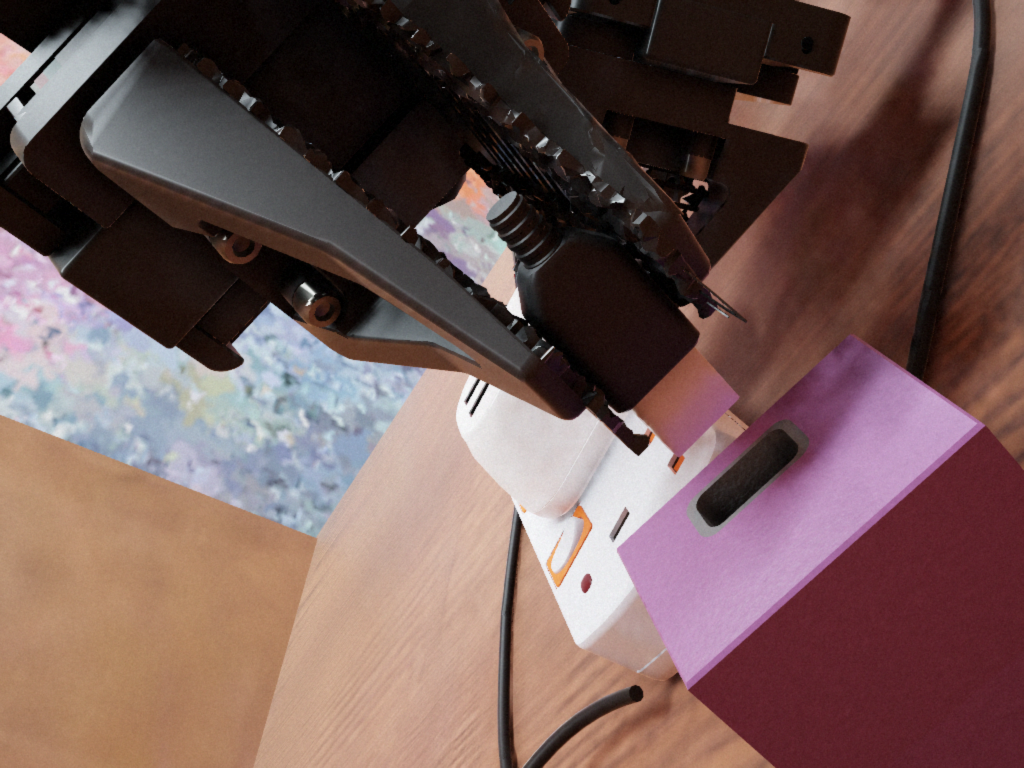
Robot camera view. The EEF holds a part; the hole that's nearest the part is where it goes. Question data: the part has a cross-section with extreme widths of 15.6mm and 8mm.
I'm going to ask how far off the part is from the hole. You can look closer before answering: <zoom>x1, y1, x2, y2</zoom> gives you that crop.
<zoom>330, 178, 920, 768</zoom>
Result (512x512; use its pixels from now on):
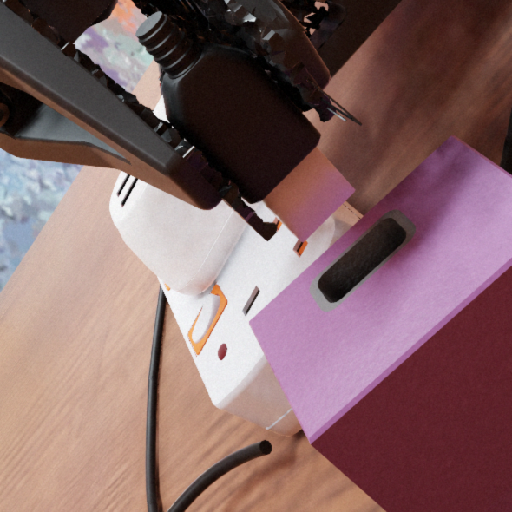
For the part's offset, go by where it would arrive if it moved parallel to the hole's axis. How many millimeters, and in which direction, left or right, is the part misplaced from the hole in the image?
1.1 mm, right
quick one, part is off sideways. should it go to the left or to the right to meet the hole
to the left
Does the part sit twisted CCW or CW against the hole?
It sits twisted 7° CCW.
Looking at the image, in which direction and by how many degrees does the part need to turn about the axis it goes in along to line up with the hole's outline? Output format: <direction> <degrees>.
clockwise 7
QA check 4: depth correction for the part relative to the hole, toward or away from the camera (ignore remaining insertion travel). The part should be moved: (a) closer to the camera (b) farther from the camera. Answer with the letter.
b
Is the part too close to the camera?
Yes.
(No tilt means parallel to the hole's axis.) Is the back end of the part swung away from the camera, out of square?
No
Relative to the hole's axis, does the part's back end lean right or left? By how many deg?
Right, 1°
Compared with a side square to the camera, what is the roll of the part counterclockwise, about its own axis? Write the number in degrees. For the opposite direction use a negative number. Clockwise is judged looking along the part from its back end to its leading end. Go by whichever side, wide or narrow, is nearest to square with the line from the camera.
5
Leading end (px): (323, 212)
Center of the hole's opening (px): (360, 259)
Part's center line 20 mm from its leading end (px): (247, 130)
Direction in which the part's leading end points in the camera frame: [0.65, 0.64, 0.40]
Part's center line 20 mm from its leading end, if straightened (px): (243, 130)
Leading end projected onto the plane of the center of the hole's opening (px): (368, 258)
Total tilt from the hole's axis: 4°
